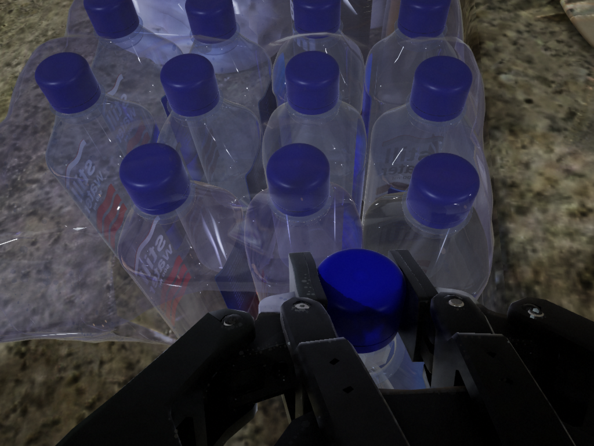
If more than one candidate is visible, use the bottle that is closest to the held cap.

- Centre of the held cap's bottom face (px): [355, 317]
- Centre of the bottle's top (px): [364, 324]
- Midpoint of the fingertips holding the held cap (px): [347, 277]
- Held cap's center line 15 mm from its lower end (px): [358, 287]
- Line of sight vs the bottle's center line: 21°
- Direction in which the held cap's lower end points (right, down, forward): [0.01, 0.76, 0.65]
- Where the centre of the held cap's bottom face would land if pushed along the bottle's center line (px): [354, 323]
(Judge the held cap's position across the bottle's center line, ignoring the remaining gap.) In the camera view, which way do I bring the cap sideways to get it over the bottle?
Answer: To the right
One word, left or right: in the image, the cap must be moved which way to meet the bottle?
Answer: right
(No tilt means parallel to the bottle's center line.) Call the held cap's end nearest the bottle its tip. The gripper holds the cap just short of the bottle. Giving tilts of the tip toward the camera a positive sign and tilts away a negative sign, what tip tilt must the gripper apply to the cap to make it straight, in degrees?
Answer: -16°
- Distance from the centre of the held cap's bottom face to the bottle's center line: 3 mm
